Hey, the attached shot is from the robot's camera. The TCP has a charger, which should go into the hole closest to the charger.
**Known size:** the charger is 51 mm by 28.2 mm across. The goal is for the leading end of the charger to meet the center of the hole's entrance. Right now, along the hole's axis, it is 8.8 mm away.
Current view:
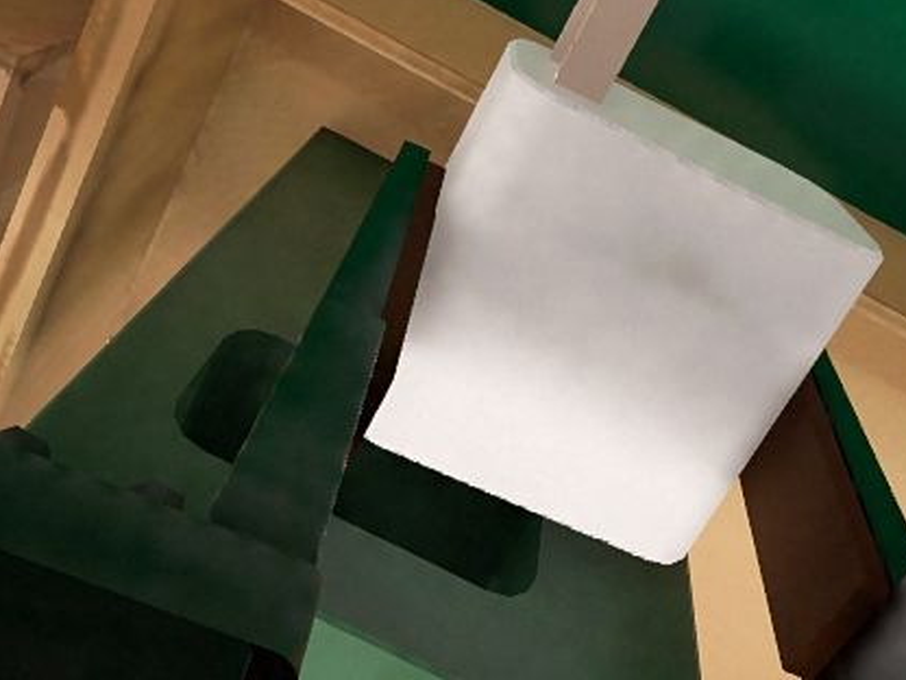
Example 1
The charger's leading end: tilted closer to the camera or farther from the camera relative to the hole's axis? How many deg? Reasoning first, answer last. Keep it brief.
Leading end at (513, 444)
50 mm back along its center line: (693, 136)
If it were straight, that would be at (700, 144)
The difference has a component of 4.3 px farther from the camera
At about 1.76 px/mm, that's 4.3 / 1.76 = 2.4 mm
Its tail end leans asin(2.4 / 50) = 3° that way, so its leading end points closer to the camera
Answer: Closer, 3 degrees

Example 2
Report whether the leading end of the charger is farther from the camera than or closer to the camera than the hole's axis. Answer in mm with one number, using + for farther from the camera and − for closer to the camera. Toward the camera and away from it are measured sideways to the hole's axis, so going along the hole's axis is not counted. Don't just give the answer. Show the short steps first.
Leading end at (513, 444), hole at (373, 452)
Gap along the axis ≈ 8.8 mm
Pushed straight in, it lands at (485, 490)
Its miss has a component of 27.6 px farther from the camera
Scale that way ≈ 4.37 px/mm
Offset = 27.6 / 4.37 = 6.3 mm
Answer: 6.3

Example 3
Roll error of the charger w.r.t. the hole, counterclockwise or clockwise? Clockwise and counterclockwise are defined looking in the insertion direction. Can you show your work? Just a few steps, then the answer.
Across its leading end, its midline runs from (345, 370) to (672, 513)
Matched to the hole, that would run from (349, 363) to (674, 523)
So it's rolled about 5° counterclockwise
Answer: Counterclockwise

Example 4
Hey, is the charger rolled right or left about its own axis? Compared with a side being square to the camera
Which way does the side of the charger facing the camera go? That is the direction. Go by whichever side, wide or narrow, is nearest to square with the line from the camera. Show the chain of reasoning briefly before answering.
Across its leading end, its midline runs from (345, 370) to (672, 513)
Square to the camera, that would run from (361, 347) to (674, 545)
So it's rolled about 17° right
Answer: Right
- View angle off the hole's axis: 54 degrees
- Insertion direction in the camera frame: [-0.46, 0.83, 0.31]
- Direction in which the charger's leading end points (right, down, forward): [-0.46, 0.85, 0.26]
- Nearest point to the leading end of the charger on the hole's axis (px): (400, 403)
